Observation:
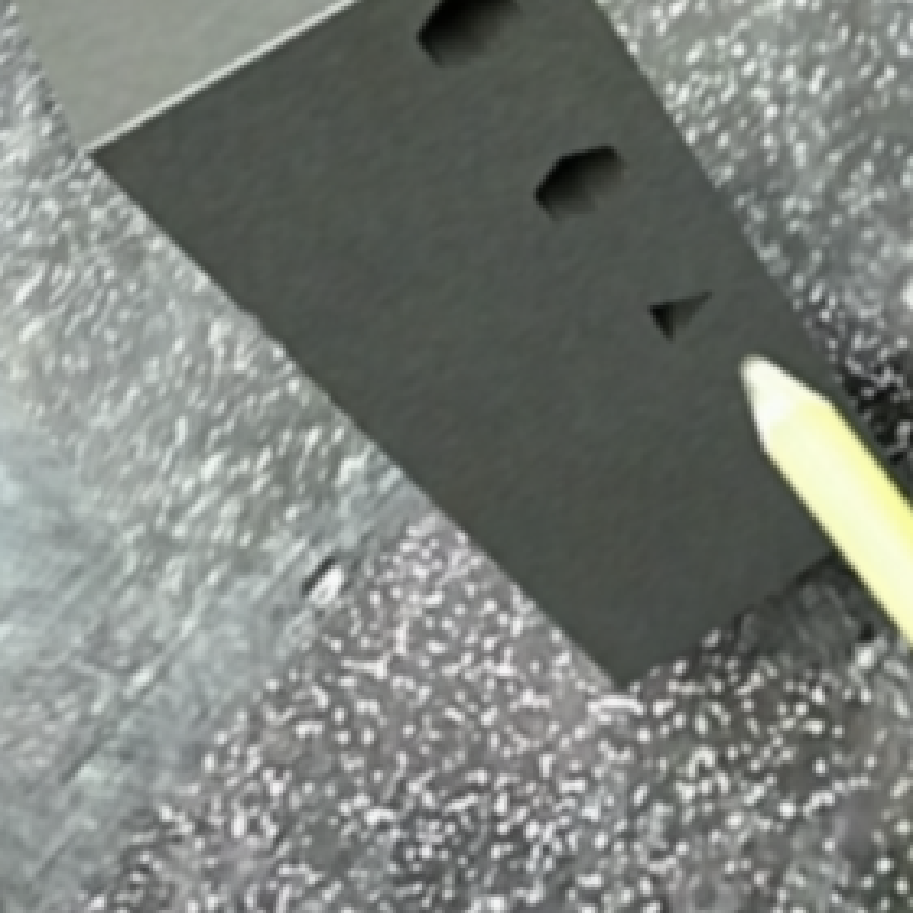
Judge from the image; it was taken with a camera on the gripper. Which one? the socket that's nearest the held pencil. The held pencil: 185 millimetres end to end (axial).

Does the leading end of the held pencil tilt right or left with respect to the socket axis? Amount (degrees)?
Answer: left, 3 degrees

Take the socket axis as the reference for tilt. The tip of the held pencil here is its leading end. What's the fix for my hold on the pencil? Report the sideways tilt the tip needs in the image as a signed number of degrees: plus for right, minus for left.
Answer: 3°

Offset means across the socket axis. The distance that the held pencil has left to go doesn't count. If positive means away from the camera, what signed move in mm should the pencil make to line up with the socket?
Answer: -2 mm

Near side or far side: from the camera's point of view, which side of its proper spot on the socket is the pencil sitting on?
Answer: Far side

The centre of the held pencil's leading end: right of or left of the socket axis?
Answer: right

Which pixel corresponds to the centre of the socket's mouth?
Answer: [582, 183]

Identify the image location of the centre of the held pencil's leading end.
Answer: [748, 361]

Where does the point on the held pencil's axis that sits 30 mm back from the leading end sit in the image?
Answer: [905, 566]

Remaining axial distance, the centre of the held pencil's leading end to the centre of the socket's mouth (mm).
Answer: 30 mm

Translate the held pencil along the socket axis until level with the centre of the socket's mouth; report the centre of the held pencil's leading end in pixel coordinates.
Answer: [625, 171]

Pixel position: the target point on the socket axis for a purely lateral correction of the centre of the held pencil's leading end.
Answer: [703, 376]

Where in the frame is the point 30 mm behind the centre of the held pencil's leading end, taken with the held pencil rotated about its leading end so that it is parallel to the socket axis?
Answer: [889, 579]
